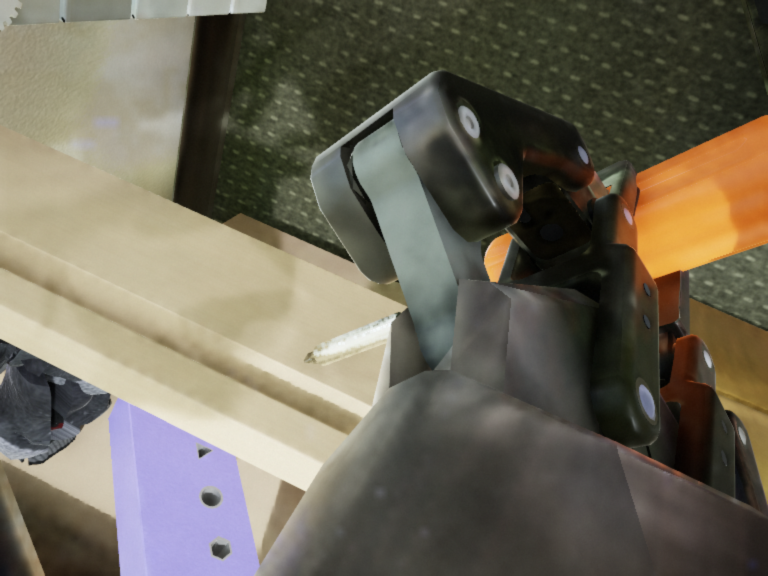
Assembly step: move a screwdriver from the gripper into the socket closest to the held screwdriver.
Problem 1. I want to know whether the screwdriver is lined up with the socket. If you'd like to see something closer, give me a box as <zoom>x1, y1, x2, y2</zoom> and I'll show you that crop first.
<zoom>60, 226, 410, 576</zoom>
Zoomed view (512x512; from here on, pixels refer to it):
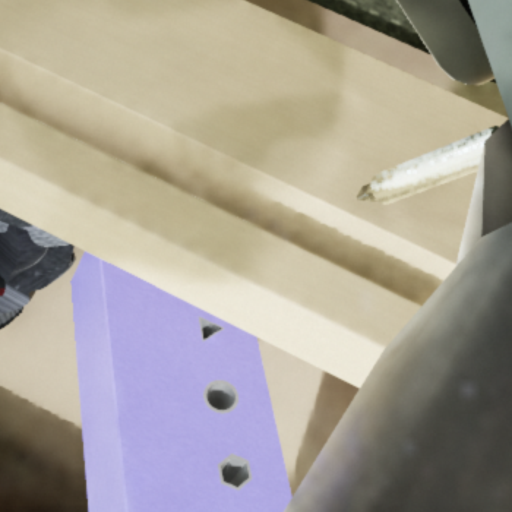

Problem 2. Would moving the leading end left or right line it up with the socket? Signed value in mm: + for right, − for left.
1.3

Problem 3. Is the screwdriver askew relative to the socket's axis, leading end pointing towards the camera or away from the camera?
Away

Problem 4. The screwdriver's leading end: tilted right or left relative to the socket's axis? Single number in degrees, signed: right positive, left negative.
-22

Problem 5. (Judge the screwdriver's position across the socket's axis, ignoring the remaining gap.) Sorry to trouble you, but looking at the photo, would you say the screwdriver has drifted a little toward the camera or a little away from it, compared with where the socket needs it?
toward

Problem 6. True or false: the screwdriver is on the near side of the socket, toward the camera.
True
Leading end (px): (357, 198)
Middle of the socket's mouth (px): (221, 396)
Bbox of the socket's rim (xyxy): [206, 382, 235, 410]
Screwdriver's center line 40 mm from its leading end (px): (452, 160)
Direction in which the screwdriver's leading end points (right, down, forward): [-0.72, 0.33, 0.61]
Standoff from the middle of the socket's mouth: 126.7 mm
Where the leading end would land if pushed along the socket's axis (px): (207, 410)
